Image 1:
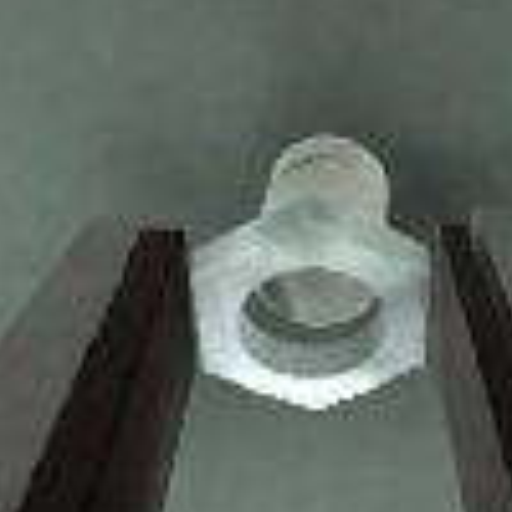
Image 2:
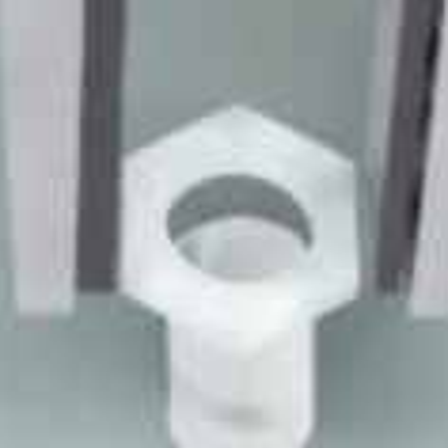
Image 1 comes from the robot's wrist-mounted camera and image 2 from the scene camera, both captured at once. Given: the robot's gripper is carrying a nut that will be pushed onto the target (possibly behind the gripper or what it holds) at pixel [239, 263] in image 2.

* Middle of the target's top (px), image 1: (316, 268)
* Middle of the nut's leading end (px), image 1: (312, 293)
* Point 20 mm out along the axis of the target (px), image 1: (294, 404)
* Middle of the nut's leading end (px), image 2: (237, 239)
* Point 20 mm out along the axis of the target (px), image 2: (237, 68)
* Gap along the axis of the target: 3.2 mm
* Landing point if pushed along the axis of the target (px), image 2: (238, 269)
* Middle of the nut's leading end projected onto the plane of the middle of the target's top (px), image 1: (315, 275)

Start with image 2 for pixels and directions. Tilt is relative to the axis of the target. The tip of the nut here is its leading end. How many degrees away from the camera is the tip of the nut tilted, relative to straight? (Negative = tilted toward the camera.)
15°

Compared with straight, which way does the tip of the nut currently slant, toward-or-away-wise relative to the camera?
Away from the camera

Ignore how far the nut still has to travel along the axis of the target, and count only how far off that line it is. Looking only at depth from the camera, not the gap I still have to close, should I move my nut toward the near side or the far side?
Toward the far side.

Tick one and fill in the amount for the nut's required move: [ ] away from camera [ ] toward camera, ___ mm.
Away from camera, 0.6 mm

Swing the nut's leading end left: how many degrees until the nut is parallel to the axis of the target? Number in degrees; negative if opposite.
-5
